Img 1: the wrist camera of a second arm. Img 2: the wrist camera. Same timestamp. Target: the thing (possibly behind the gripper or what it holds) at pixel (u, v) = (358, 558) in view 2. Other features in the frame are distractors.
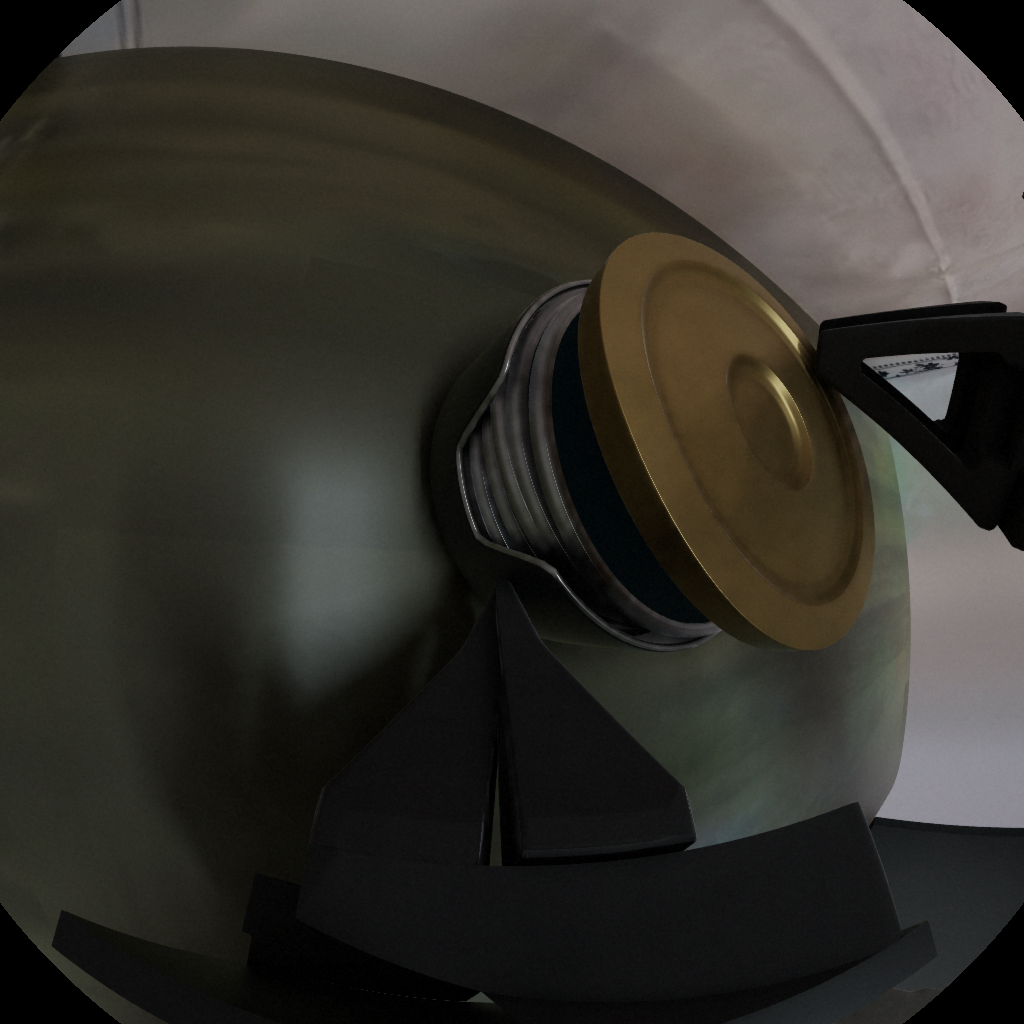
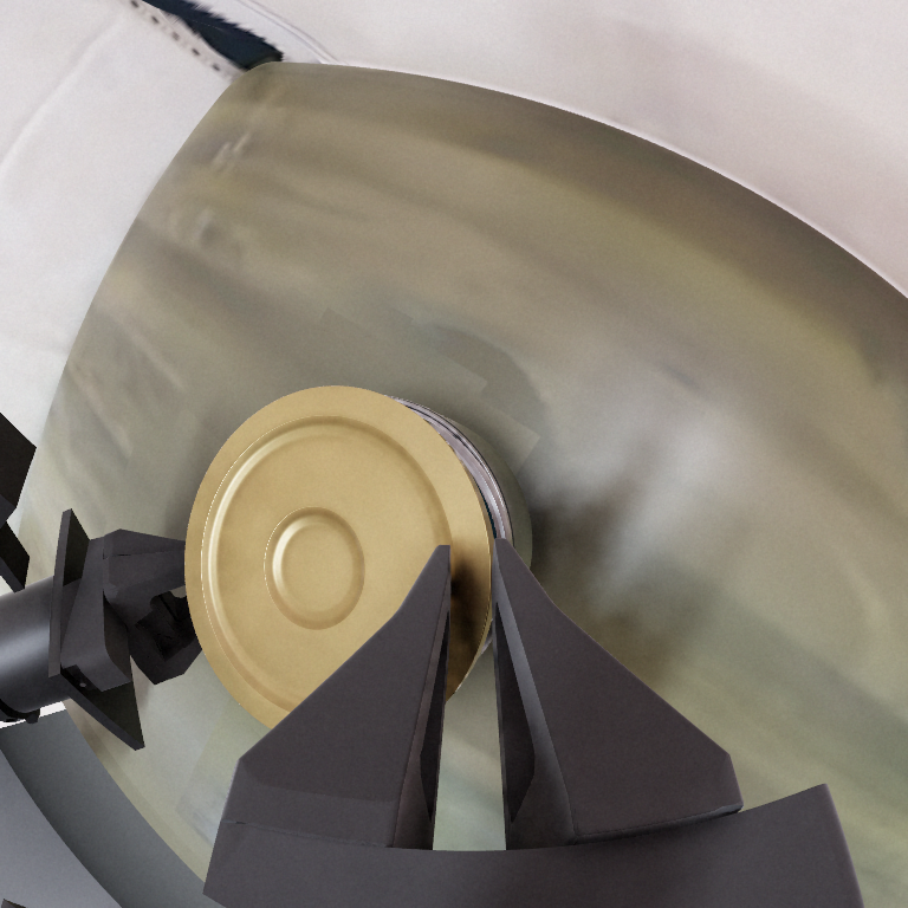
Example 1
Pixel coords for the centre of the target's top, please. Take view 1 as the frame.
[693, 446]
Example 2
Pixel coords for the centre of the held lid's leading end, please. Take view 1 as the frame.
[756, 428]
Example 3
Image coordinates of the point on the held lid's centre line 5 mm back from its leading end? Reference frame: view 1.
[771, 420]
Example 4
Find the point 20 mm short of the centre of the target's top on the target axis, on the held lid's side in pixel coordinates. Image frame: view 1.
[751, 426]
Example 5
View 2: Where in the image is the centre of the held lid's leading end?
[321, 568]
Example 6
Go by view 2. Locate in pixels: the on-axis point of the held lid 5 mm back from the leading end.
[312, 568]
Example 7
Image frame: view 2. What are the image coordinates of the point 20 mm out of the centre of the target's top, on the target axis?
[327, 565]
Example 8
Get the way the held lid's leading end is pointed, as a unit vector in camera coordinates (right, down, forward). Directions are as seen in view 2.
[0.31, 0.21, 0.93]
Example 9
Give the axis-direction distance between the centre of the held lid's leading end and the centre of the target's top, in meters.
0.022 m
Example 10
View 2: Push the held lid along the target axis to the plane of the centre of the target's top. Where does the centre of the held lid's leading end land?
[355, 559]
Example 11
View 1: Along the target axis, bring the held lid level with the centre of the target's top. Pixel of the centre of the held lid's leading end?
[692, 449]
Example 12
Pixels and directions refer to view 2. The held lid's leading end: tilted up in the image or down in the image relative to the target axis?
down
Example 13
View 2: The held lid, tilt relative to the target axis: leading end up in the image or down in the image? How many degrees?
down, 8 degrees
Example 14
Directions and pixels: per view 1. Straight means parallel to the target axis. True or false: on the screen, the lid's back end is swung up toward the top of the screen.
True
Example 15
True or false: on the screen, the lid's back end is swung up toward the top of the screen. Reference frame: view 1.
True
